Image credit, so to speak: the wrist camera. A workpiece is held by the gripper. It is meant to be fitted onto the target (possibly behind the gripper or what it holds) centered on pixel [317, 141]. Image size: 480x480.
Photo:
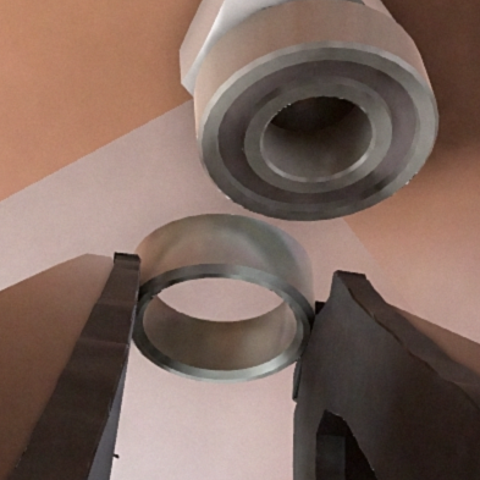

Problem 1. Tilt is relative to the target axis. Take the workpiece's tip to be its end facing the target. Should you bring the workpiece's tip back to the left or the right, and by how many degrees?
The left, 4.5°
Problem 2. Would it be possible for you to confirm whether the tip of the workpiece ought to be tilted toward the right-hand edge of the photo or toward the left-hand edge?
It ought to be tilted toward the left-hand edge.
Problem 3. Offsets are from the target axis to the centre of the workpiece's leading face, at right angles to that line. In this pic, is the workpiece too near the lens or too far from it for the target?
Too far
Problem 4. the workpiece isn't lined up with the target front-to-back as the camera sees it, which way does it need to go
forward, toward the camera
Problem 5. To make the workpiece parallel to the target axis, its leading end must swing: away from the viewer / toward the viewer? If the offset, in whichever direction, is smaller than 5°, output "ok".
ok
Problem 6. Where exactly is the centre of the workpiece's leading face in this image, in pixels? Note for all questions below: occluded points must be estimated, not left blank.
(221, 271)
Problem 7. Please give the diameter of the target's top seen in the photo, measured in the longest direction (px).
245
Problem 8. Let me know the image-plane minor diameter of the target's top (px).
178
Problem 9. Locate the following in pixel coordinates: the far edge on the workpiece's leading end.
(230, 327)
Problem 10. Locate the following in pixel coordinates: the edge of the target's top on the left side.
(197, 155)
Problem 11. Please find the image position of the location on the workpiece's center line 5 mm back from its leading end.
(219, 313)
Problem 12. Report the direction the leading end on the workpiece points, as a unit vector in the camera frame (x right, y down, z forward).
[0.07, -0.67, 0.74]
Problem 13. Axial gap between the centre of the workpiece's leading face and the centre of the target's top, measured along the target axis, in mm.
3.0 mm
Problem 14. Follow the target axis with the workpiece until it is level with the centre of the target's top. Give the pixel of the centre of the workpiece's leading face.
(219, 248)
